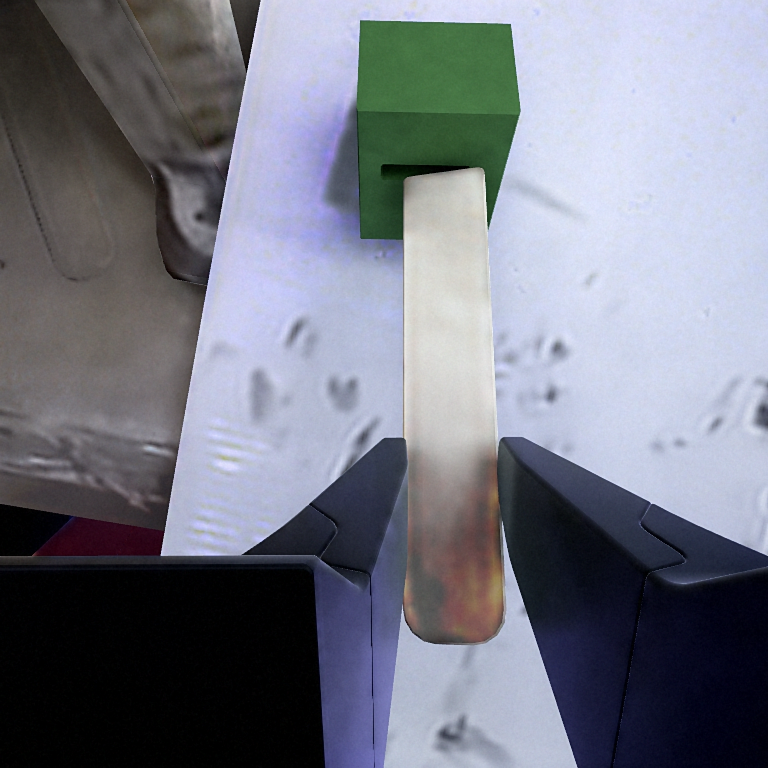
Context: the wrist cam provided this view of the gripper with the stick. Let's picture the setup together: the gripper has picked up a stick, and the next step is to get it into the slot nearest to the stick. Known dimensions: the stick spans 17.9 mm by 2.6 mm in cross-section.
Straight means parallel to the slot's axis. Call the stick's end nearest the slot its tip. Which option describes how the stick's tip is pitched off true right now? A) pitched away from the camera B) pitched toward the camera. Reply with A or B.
B
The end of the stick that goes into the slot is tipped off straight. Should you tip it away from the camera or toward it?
away
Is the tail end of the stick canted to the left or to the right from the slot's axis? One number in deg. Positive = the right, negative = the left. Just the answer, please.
0
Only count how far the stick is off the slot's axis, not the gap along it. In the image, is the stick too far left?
No
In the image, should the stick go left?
Yes
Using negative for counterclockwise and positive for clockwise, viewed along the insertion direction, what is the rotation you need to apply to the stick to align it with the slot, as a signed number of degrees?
+14°
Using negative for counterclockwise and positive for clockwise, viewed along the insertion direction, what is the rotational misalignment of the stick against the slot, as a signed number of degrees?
-14°
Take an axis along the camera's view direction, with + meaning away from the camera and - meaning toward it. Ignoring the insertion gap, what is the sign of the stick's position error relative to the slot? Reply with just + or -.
-
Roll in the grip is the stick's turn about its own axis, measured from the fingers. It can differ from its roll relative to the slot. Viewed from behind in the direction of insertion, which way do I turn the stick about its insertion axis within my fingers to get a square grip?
Clockwise
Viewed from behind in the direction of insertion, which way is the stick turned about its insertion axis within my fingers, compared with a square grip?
Anticlockwise
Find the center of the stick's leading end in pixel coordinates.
(443, 174)
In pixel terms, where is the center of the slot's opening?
(424, 172)
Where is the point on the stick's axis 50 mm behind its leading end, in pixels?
(449, 388)
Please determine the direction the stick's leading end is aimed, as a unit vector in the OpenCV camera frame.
[0.01, -0.95, 0.32]
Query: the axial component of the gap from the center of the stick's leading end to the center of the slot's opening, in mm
3 mm
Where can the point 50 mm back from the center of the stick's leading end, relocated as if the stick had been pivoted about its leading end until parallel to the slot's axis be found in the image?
(451, 379)
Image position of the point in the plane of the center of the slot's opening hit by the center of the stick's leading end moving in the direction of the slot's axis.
(443, 165)
